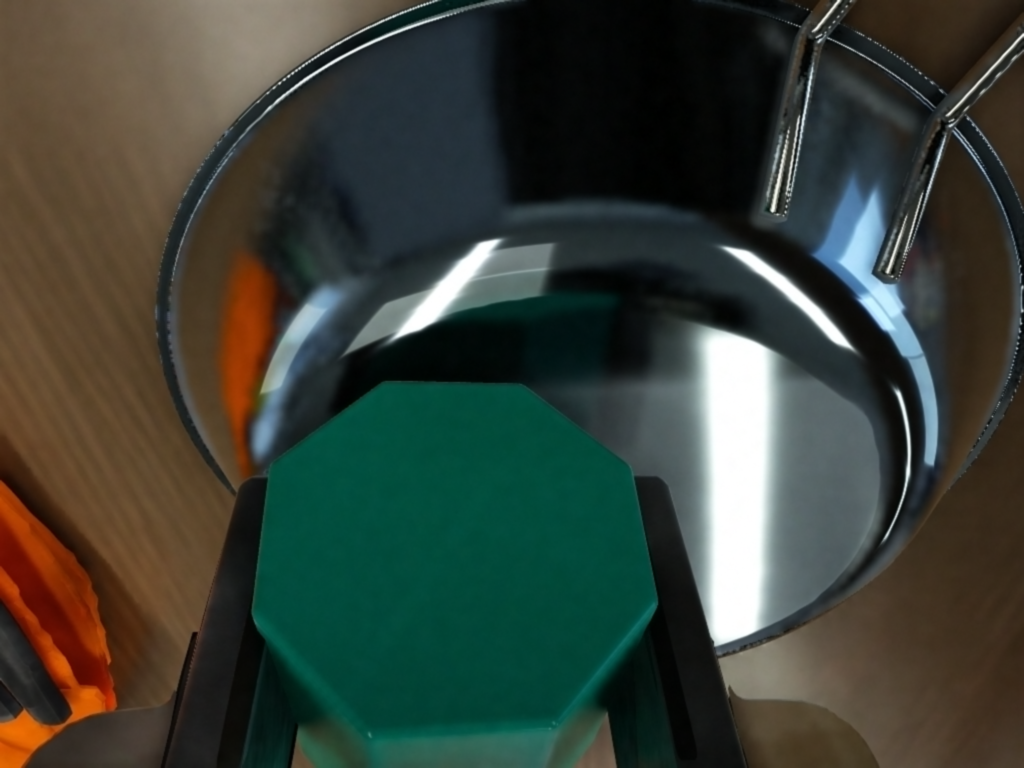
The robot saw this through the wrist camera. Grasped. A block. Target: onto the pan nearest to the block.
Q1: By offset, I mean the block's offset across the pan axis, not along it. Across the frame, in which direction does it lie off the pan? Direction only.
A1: left
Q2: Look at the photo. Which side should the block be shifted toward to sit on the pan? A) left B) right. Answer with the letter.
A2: B
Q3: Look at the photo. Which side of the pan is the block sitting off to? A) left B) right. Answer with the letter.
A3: A
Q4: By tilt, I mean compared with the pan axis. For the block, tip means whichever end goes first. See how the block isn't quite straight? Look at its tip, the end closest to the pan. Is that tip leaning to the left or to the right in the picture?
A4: Left
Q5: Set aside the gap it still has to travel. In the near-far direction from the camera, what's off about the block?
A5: It's too near the camera.
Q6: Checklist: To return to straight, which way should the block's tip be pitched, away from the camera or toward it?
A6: The tip should be pitched 6° away from the camera.
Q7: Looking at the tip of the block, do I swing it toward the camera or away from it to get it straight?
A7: Away
